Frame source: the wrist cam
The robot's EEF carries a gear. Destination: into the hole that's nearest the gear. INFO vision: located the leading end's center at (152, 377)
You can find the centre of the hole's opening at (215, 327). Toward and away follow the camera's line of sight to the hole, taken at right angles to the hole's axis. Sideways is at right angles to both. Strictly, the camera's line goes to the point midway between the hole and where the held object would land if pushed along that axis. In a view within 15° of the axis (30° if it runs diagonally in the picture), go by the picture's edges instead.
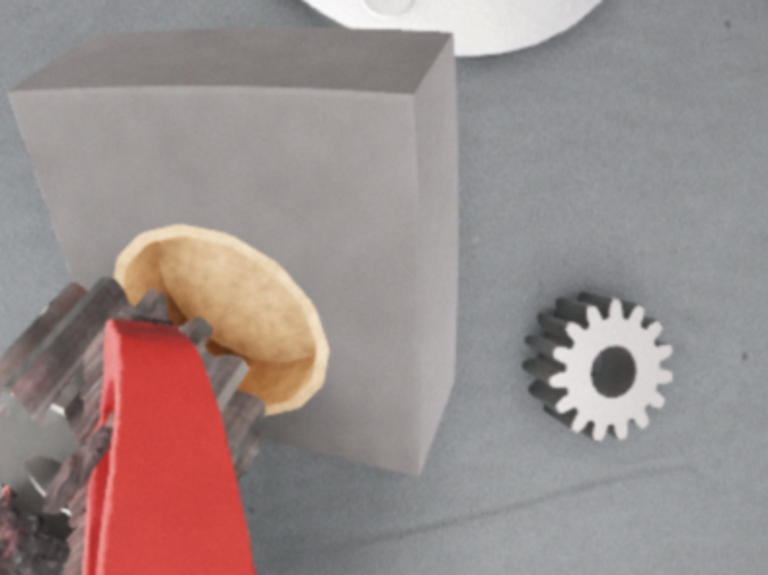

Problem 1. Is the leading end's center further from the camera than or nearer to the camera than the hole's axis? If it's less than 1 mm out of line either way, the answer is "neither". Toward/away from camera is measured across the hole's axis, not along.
nearer
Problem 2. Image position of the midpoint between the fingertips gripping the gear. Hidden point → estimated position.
(93, 400)
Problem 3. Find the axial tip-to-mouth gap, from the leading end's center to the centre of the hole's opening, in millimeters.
29.2
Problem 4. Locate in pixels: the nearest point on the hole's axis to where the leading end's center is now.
(144, 426)
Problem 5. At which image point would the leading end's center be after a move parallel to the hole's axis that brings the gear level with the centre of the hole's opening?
(228, 277)
